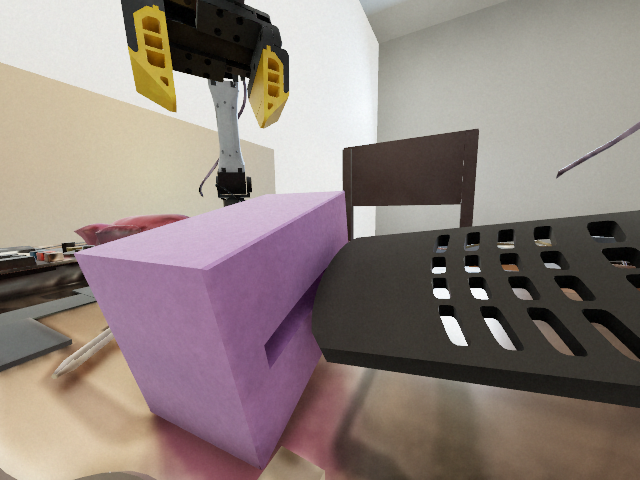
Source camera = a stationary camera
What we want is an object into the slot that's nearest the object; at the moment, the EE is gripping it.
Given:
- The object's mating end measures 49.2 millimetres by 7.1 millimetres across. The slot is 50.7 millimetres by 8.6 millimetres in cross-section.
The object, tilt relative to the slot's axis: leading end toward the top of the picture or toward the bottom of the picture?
Down

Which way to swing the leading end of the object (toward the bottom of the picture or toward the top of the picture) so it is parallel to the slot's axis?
Up

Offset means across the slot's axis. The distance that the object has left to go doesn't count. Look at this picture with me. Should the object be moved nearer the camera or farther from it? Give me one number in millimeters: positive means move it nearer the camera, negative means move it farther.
+3.2 mm

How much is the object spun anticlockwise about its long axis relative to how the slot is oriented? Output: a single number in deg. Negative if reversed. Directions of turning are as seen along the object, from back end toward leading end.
14

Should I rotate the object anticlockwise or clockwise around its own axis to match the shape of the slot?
Clockwise

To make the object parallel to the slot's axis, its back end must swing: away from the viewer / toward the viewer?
Away

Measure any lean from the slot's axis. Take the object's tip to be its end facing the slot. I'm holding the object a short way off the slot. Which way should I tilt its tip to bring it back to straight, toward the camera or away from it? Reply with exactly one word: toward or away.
toward
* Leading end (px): (324, 285)
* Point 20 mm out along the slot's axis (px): (369, 307)
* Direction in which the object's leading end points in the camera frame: [-0.90, 0.09, 0.43]
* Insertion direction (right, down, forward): [-0.91, -0.04, 0.40]
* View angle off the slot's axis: 65°
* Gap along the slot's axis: 3.2 mm
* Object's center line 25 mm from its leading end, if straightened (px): (400, 295)
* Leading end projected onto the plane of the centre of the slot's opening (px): (316, 284)
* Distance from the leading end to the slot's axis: 5.9 mm
